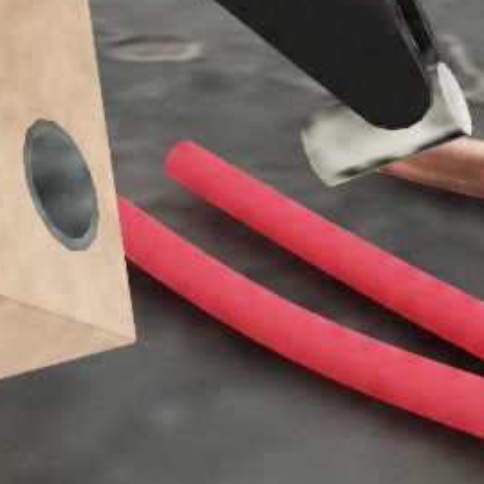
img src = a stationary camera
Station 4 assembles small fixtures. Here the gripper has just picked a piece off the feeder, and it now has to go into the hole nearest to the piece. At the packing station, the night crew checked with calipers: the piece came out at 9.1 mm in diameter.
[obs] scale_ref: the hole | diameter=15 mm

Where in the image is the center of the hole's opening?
(62, 184)
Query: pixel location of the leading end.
(318, 151)
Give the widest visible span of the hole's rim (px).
112 px
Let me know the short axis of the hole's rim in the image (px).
52 px
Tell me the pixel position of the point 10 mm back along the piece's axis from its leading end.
(394, 122)
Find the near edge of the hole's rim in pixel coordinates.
(36, 192)
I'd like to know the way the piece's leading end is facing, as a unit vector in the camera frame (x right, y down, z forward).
[-0.81, 0.35, 0.47]
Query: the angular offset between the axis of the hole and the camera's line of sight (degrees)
63°
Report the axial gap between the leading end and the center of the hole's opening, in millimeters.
33.1 mm
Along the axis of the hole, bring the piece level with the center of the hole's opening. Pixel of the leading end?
(89, 225)
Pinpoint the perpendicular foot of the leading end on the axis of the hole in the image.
(293, 106)
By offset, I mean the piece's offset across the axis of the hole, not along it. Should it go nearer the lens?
Yes
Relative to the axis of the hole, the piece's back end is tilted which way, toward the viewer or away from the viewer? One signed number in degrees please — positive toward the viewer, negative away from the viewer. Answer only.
2
